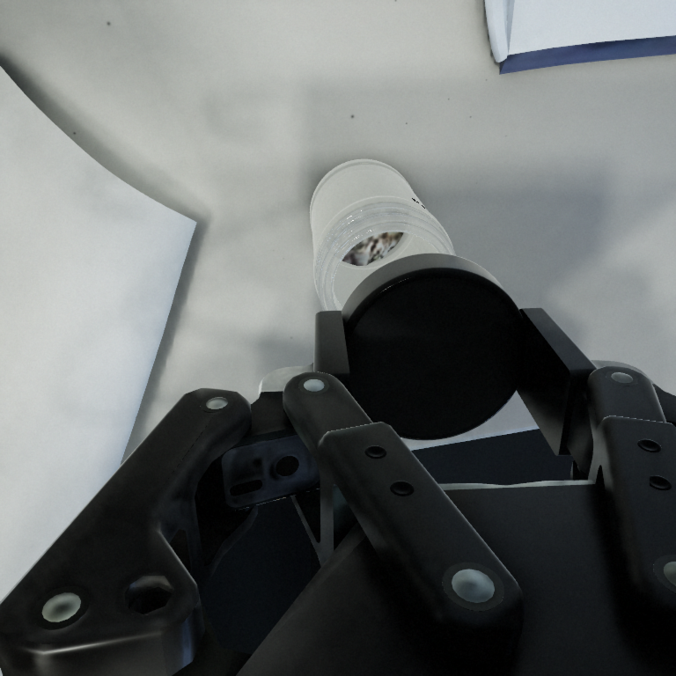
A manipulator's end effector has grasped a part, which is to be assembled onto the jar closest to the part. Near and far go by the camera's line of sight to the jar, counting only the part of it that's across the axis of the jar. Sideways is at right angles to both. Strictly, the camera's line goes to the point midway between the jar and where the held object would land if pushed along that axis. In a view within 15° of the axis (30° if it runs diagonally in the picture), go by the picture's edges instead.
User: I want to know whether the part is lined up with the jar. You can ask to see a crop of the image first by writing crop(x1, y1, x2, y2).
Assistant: crop(290, 120, 570, 400)
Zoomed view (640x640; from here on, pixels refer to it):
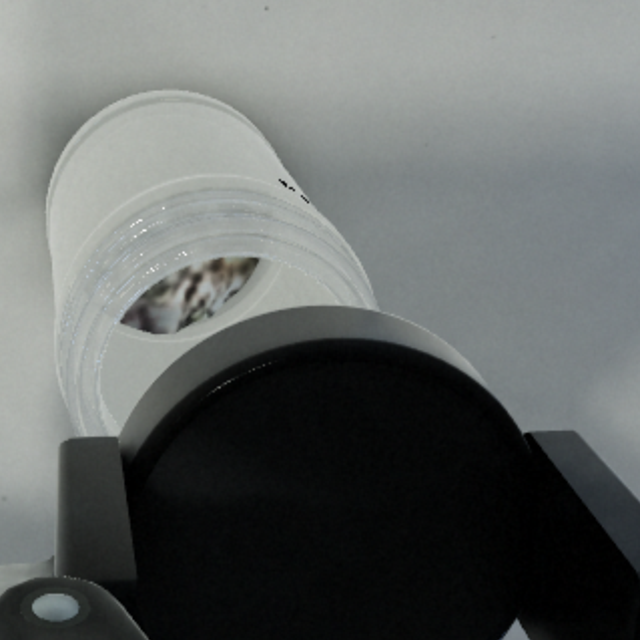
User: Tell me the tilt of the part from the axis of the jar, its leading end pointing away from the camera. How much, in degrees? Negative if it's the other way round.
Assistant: 0.7
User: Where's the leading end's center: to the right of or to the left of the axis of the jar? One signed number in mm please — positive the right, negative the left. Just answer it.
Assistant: 3.6
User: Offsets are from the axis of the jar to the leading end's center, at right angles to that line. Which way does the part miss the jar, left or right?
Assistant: right
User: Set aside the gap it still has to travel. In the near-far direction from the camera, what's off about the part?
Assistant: It's too far from the camera.
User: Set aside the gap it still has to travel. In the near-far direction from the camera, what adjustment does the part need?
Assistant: Move it nearer the camera.
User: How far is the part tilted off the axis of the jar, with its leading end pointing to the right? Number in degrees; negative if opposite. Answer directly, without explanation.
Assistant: 0.5
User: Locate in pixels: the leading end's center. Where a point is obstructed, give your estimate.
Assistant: [309, 503]
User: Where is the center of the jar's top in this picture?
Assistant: [233, 389]
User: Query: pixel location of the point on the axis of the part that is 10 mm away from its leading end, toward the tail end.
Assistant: [323, 540]
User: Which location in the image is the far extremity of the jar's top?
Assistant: [285, 518]
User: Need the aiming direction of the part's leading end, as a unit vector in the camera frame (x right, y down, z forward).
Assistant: [-0.05, -0.42, 0.91]
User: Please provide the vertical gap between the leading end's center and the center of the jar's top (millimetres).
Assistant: 28.5
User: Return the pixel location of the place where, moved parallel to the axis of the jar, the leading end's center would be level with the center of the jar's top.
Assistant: [271, 415]
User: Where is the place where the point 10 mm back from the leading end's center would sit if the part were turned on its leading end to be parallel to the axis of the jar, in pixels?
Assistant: [325, 540]
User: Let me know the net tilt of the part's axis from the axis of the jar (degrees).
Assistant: 0.8
